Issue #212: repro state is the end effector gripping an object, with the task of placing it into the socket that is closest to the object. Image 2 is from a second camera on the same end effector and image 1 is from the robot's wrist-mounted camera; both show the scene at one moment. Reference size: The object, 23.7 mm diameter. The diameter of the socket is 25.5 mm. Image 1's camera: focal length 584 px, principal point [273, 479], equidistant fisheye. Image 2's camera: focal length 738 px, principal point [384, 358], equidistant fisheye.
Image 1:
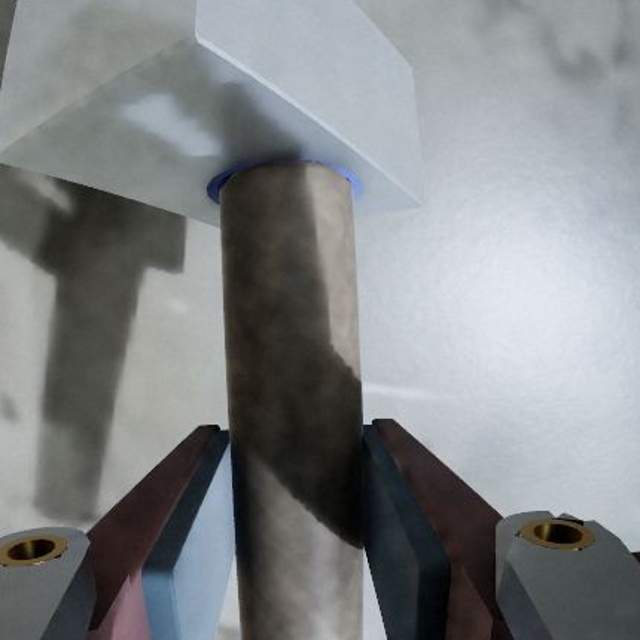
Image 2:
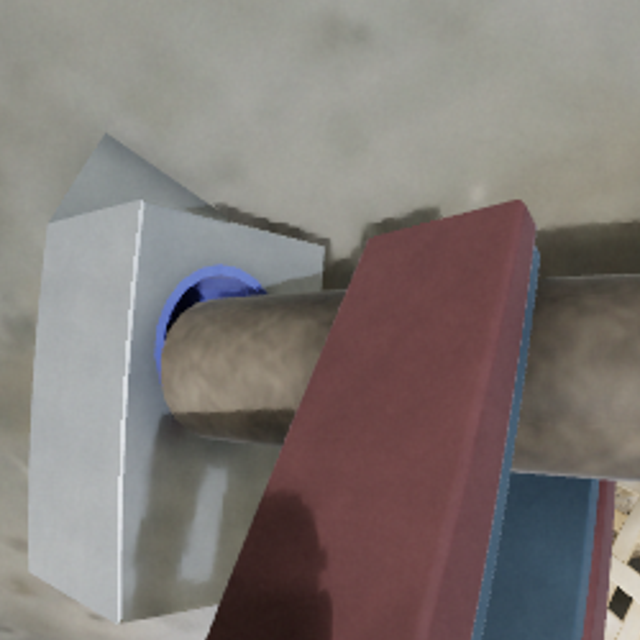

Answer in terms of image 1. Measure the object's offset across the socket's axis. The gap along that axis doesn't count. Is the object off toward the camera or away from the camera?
toward the camera
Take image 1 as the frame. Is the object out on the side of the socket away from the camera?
No
